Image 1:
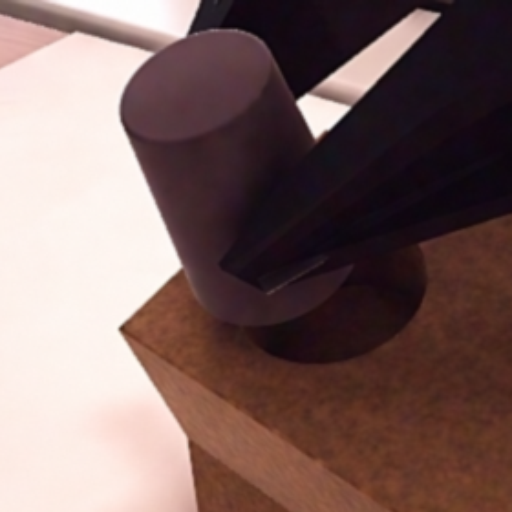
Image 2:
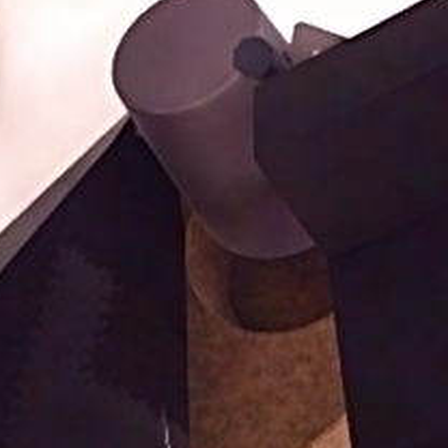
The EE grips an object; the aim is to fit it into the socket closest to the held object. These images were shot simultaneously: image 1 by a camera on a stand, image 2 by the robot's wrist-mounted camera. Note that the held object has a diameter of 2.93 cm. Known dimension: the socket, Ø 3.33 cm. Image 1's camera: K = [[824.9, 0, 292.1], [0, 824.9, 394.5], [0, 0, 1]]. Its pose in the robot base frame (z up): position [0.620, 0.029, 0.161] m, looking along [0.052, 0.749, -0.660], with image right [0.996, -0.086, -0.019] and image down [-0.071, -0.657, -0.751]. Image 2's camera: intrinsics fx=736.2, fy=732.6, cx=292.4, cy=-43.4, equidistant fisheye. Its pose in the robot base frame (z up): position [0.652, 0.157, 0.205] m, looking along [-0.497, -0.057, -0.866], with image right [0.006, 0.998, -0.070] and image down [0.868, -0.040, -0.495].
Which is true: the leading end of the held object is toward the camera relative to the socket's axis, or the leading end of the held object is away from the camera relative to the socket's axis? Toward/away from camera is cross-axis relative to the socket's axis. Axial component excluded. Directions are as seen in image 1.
Away

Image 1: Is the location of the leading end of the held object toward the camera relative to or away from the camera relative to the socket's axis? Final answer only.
Away

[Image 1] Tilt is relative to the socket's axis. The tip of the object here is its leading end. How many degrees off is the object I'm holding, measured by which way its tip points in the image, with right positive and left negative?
4°

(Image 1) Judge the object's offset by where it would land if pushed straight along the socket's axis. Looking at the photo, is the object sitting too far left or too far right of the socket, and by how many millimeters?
Too far left, 7.4 mm

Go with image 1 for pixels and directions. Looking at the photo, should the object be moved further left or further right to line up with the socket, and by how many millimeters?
Further right, 7.4 mm

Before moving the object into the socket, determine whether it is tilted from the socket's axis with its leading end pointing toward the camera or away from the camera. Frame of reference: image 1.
Away

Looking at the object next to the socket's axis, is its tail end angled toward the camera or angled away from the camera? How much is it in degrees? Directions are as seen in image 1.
Toward, 2°
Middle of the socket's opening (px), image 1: x=328, y=283
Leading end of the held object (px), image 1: x=272, y=252
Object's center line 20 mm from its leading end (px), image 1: x=231, y=164
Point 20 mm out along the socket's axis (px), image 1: x=304, y=196
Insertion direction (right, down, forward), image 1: [0.22, 0.54, 0.81]
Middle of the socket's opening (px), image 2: x=276, y=236
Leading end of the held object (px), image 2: x=279, y=174
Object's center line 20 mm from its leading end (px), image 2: x=229, y=107
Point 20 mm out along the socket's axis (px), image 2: x=231, y=188
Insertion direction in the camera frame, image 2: [0.30, 0.65, 0.70]
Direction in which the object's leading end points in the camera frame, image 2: [0.34, 0.69, 0.64]
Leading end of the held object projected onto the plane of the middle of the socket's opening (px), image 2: x=293, y=193
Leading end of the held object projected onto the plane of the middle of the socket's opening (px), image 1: x=283, y=282

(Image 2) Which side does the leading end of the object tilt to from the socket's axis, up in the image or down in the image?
Down
